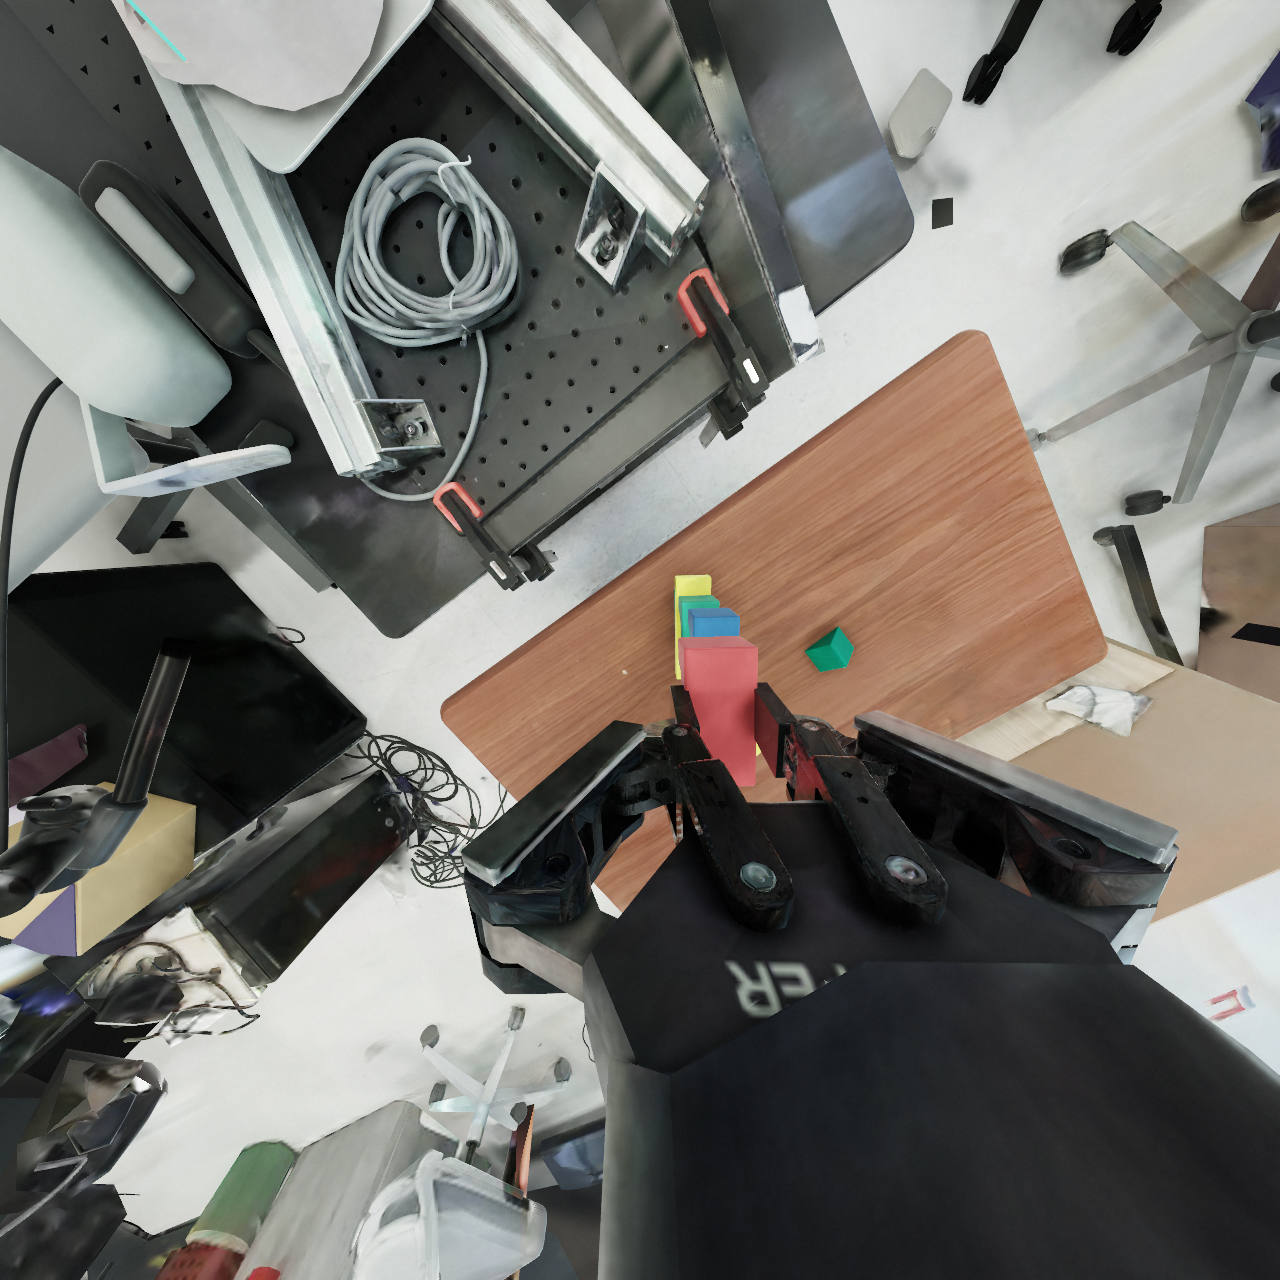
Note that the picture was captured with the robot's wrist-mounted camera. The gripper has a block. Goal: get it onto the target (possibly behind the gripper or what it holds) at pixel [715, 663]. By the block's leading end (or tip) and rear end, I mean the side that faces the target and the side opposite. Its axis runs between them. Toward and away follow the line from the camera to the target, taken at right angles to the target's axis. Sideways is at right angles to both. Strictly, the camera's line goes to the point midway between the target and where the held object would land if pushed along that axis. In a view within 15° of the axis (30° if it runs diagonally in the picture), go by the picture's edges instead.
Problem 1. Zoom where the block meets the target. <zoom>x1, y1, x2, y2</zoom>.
<zoom>560, 550, 840, 830</zoom>
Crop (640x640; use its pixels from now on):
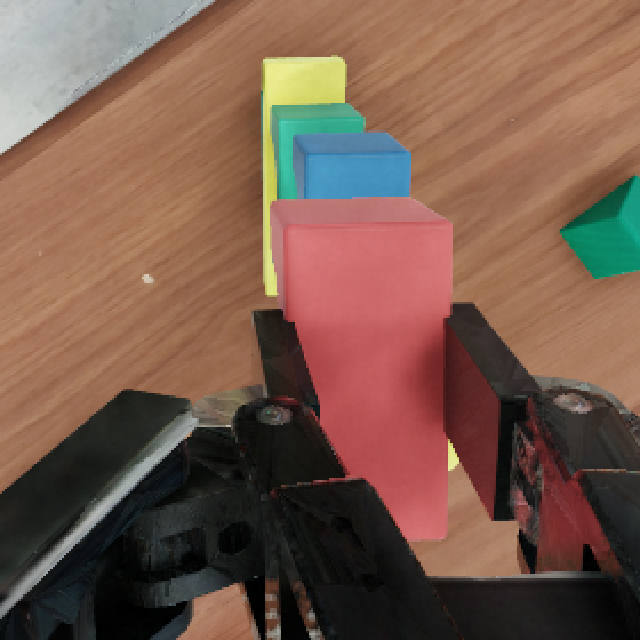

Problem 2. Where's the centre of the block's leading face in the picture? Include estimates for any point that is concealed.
(340, 337)

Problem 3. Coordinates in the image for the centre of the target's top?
(356, 260)

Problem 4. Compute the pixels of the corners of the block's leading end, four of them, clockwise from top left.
(269, 199), (412, 194), (409, 469), (273, 472)

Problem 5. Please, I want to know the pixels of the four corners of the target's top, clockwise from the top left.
(304, 154), (413, 151), (404, 359), (302, 361)

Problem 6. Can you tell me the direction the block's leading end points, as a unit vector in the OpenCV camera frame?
[0.01, -0.16, 0.99]

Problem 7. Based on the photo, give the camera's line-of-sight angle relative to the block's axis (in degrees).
20

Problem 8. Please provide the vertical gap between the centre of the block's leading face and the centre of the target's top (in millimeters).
58.7

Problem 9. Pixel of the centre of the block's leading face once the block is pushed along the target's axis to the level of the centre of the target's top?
(303, 247)

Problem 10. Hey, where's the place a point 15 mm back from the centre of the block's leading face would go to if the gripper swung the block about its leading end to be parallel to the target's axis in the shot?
(354, 369)

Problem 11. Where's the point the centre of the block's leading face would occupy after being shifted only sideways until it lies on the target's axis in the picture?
(408, 353)

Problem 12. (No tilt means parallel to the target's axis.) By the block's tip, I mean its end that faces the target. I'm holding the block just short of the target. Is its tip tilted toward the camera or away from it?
Away from the camera.

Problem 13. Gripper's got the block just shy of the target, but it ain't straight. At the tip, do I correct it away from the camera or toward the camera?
Toward

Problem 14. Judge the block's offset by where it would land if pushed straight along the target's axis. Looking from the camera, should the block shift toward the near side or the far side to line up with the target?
Far side

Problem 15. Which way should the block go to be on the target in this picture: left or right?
right

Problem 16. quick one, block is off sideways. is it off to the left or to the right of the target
to the left
